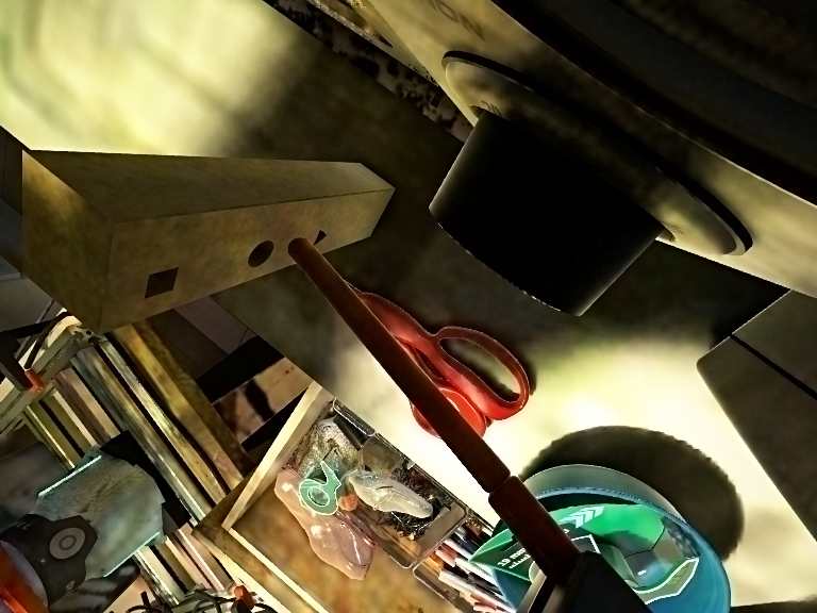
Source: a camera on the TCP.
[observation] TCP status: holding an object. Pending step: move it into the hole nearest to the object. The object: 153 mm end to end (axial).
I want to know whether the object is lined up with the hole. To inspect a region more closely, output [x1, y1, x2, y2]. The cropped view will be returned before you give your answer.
[220, 170, 370, 320]
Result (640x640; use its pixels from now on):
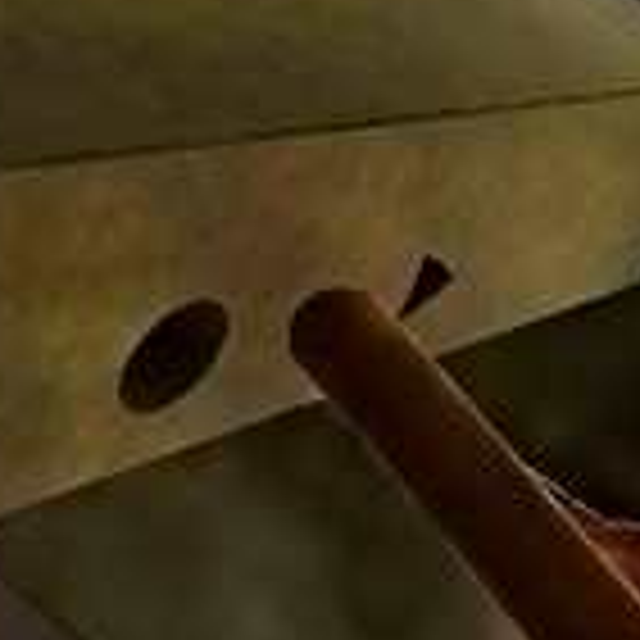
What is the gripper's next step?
Tilt the object's tail end 11 deg toward the top of the picture and 15 deg further from the camera, pivoting on its leading end. Shift the object 11 mm toward the bottom of the picture. Then slide it straight in.
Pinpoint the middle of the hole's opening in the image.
[174, 357]
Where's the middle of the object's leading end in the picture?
[326, 318]
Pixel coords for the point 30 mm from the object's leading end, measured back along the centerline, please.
[524, 554]
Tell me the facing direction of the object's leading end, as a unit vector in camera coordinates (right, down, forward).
[-0.63, -0.69, 0.36]
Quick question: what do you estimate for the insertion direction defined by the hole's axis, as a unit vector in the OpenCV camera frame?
[-0.80, -0.60, 0.09]
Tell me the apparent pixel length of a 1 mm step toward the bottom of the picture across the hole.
11.7
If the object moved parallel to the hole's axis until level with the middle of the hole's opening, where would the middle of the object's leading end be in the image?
[253, 262]
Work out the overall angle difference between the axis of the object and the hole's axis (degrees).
19 deg
